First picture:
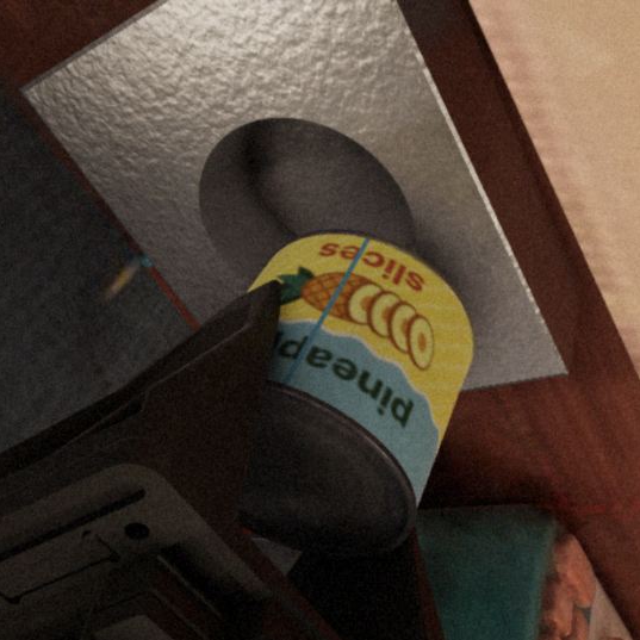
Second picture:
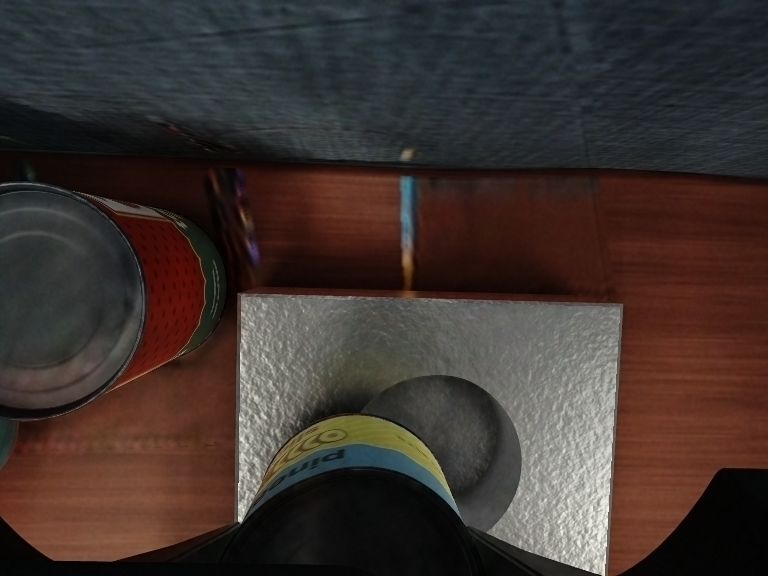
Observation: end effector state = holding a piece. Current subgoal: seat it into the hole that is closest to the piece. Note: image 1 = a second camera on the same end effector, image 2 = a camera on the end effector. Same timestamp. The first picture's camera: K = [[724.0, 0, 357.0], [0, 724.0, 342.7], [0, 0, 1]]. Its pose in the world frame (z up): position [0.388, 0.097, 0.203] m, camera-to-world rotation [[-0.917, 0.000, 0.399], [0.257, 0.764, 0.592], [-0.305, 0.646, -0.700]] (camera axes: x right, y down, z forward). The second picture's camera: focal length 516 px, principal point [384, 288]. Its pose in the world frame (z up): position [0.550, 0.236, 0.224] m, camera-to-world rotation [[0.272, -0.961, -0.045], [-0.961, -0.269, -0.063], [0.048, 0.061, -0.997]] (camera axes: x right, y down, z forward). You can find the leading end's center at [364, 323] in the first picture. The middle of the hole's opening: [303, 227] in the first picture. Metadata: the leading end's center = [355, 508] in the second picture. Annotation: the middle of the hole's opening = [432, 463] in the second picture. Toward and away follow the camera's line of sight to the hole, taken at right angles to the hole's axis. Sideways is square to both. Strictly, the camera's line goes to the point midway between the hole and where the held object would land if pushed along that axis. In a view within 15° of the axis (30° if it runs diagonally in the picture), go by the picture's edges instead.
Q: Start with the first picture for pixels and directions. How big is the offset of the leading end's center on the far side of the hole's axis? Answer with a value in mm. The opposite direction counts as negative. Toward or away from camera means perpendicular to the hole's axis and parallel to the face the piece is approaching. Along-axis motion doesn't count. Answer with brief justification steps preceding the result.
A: The first picture: leading end at [364, 323], hole at [303, 227]
The second picture: leading end at [355, 508], hole at [432, 463]
Let g be the gap along the axis, d the offset away from the first picture's camera, and s the offset to the right in the first picture
s ≈ 28.3 mm
In the first picture it looks 12.7 mm out along the axis: 0.64 g + 0.76 d - 0.08 s = 12.7
In the second picture it looks 4.8 mm out along the axis: 0.4 g - 0.89 d + 0.23 s = 4.8
Solving: g = 13.8 mm, d = 8.1 mm
Final answer: 8.1
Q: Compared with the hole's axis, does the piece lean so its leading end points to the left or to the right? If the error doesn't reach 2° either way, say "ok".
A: ok
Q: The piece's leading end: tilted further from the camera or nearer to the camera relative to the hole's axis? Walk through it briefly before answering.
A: Leading end at [364, 323]
50 mm back along its center line: [294, 460]
If it were straight, that would be at [300, 456]
The difference has a component of 6.9 px further from the camera
At about 2.44 px/mm, that's 6.9 / 2.44 = 2.8 mm
Its rear end leans asin(2.8 / 50) = 3° that way, so its leading end points nearer to the camera
Final answer: nearer
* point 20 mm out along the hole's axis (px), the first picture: [277, 267]
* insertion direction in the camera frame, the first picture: [0.30, -0.65, 0.70]
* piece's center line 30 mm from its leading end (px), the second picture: [352, 555]
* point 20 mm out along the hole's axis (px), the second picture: [441, 488]
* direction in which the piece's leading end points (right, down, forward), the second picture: [-0.03, -0.01, 1.00]
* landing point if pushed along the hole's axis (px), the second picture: [355, 490]
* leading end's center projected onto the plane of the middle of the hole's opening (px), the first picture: [377, 294]
